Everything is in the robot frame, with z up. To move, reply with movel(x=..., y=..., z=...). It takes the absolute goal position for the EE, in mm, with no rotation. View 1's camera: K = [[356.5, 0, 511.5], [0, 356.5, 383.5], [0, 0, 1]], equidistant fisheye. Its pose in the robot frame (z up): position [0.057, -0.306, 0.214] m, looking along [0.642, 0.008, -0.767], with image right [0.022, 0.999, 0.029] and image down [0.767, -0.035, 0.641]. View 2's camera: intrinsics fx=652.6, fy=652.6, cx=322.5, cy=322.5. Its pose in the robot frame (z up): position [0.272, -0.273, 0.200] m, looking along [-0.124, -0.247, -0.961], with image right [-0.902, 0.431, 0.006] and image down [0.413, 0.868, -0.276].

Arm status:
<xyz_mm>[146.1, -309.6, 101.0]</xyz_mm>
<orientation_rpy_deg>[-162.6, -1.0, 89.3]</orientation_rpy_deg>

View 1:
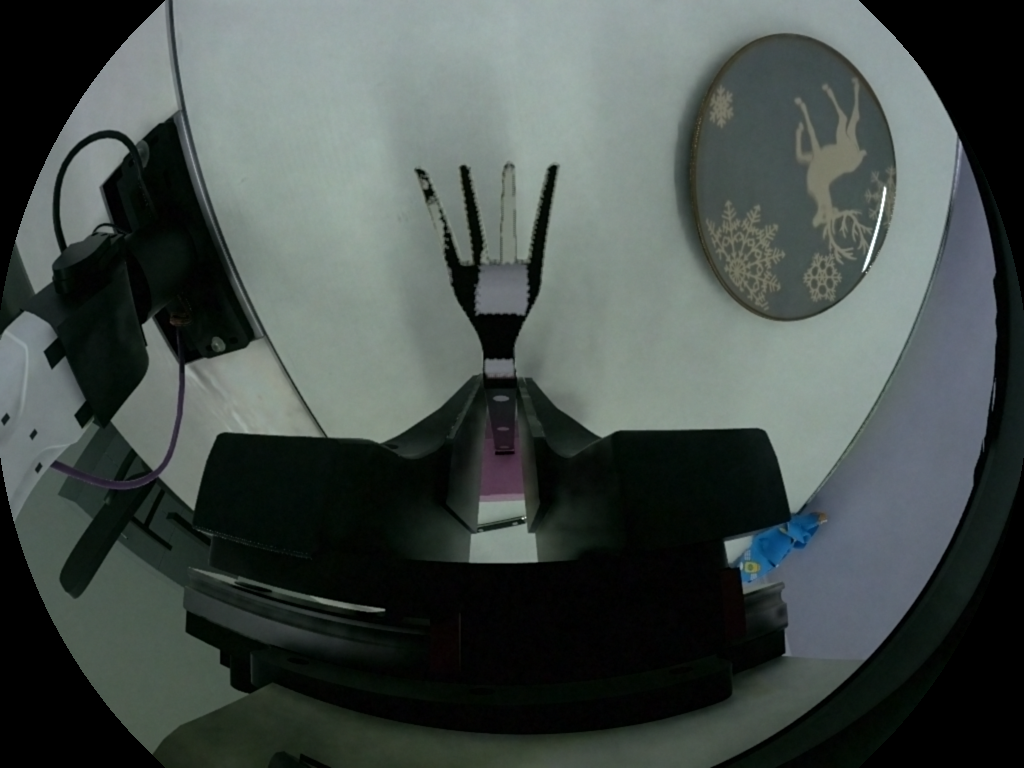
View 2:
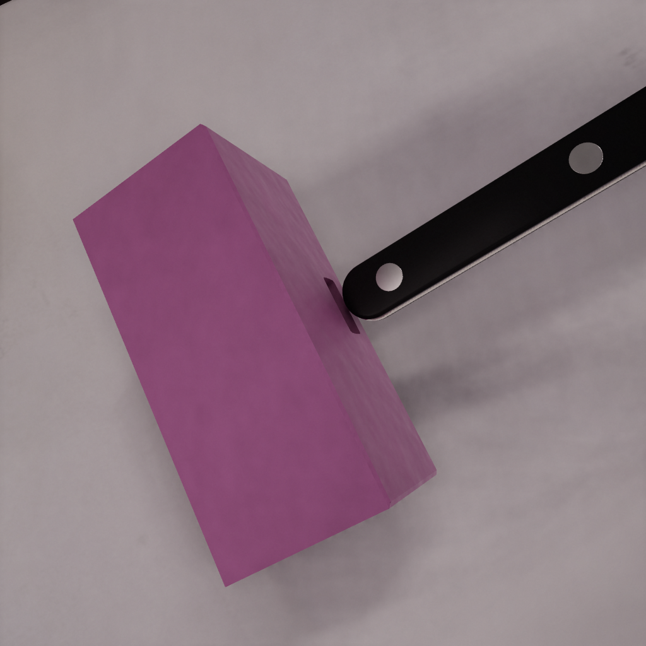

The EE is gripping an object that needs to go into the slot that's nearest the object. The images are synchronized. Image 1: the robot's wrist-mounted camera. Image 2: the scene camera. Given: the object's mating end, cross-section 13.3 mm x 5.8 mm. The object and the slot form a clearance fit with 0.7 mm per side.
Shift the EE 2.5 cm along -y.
movel(x=146.1, y=-334.6, z=101.0)

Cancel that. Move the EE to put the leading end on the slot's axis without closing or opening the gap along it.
movel(x=146.8, y=-309.9, z=102.6)
